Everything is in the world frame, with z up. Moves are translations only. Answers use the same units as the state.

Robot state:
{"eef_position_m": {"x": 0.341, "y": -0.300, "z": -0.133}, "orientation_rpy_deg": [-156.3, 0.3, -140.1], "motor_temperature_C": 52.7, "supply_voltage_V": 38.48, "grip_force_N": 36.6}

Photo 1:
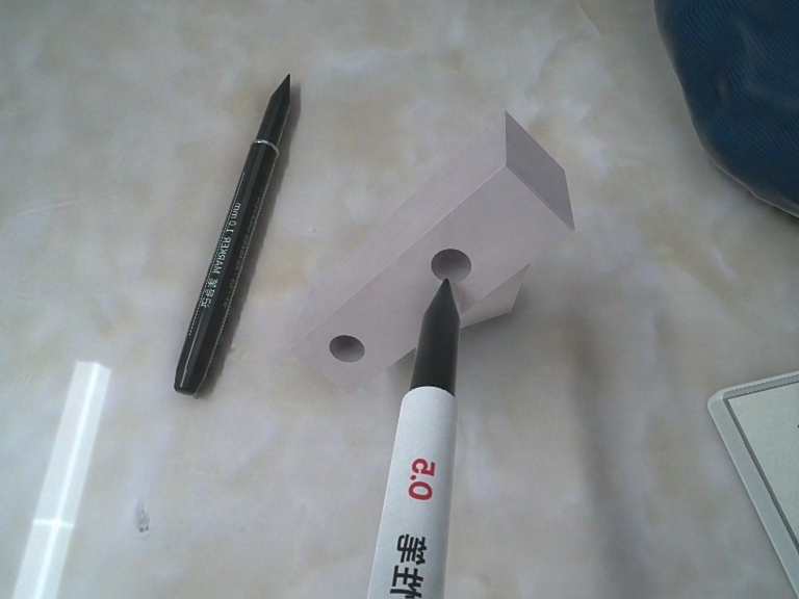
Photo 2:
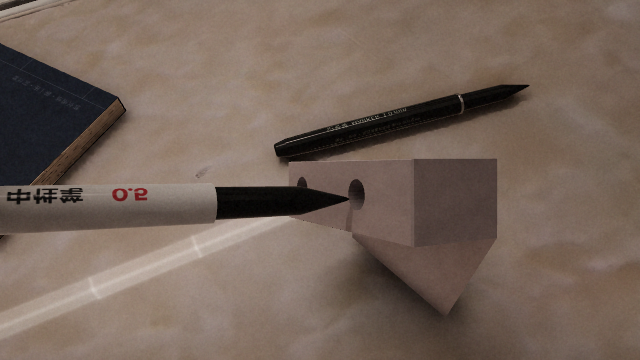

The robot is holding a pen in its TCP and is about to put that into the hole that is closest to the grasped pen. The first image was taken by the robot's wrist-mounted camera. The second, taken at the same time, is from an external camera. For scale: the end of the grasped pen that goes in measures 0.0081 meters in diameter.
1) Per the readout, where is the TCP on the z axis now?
-0.133 m
